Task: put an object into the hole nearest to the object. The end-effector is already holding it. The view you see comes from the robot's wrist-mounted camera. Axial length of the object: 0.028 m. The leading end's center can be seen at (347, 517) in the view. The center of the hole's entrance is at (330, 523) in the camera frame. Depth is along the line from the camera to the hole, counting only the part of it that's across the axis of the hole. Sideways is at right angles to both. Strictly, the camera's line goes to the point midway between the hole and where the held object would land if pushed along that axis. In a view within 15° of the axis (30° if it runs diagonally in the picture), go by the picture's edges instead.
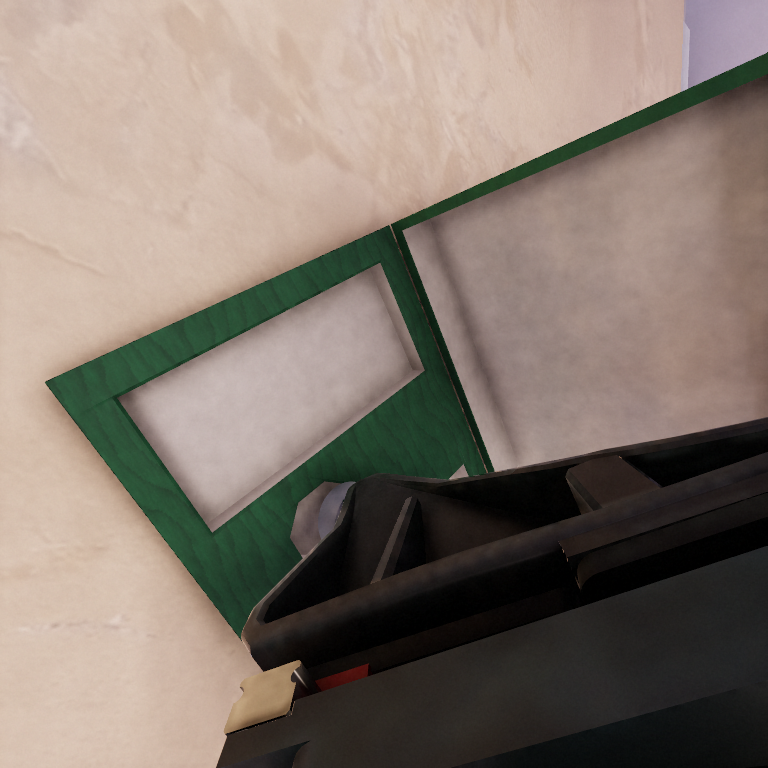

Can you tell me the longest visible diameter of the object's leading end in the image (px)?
74 px

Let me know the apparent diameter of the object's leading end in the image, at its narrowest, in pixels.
56 px

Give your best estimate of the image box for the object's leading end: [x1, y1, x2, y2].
[316, 481, 374, 553]

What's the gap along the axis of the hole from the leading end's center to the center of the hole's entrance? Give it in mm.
2.2 mm

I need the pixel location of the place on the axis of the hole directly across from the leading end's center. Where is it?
(333, 524)

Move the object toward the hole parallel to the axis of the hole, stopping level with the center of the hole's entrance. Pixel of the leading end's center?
(343, 515)

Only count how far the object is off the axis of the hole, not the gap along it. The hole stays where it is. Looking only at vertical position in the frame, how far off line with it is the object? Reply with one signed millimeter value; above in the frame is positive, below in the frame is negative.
+4.7 mm

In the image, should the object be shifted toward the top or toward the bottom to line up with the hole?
Toward the bottom

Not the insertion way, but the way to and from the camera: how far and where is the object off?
3.7 mm too far from the camera

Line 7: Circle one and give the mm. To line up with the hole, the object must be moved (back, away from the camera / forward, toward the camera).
Forward, toward the camera, 3.7 mm

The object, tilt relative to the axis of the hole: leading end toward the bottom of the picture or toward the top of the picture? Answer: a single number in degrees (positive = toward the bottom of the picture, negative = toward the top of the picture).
7
